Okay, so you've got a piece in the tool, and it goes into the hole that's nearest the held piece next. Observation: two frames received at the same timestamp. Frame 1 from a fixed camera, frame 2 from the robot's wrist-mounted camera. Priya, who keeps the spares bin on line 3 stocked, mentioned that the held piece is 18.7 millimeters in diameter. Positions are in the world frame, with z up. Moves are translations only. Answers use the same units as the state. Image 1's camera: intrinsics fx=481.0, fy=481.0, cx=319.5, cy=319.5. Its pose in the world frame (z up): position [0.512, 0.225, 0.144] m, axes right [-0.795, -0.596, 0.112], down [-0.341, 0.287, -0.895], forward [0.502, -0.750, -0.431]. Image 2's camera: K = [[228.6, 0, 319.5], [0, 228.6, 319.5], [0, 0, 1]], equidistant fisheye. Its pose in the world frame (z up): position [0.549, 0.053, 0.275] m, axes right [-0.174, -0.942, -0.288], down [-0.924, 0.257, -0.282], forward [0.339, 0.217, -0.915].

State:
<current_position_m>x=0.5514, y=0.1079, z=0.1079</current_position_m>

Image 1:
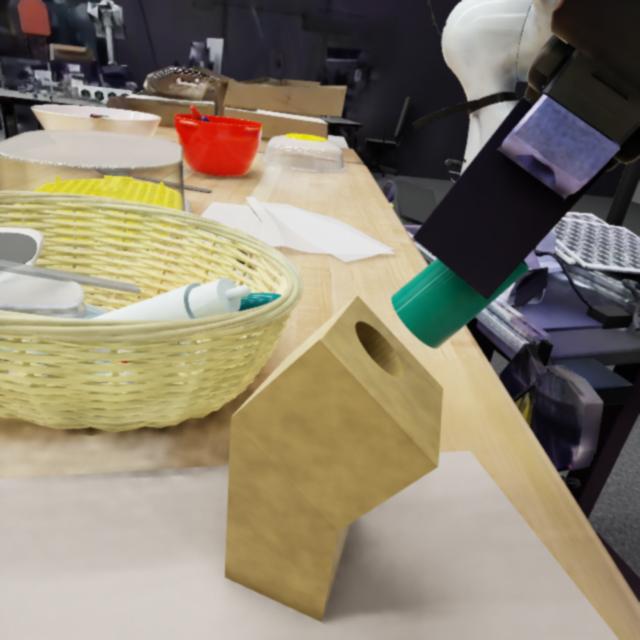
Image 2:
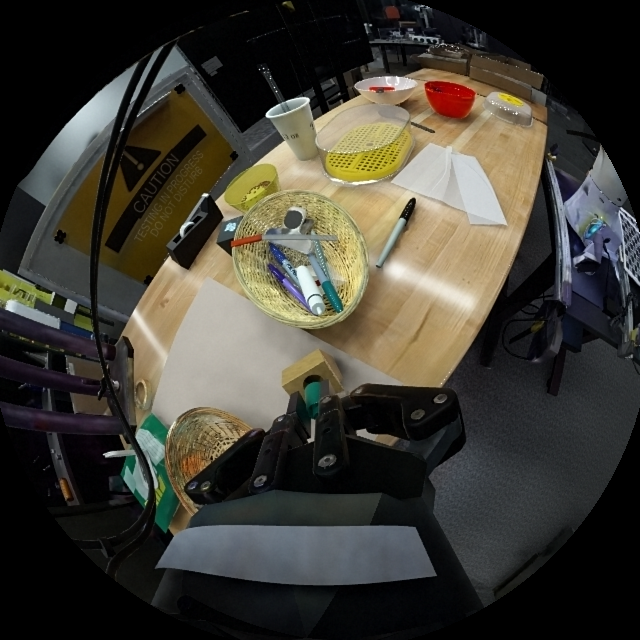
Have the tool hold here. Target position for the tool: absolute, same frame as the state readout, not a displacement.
x=0.5514, y=0.1079, z=0.1079
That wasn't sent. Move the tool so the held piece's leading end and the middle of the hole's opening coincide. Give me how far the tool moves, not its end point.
x=0.0072, y=0.0038, z=-0.0102
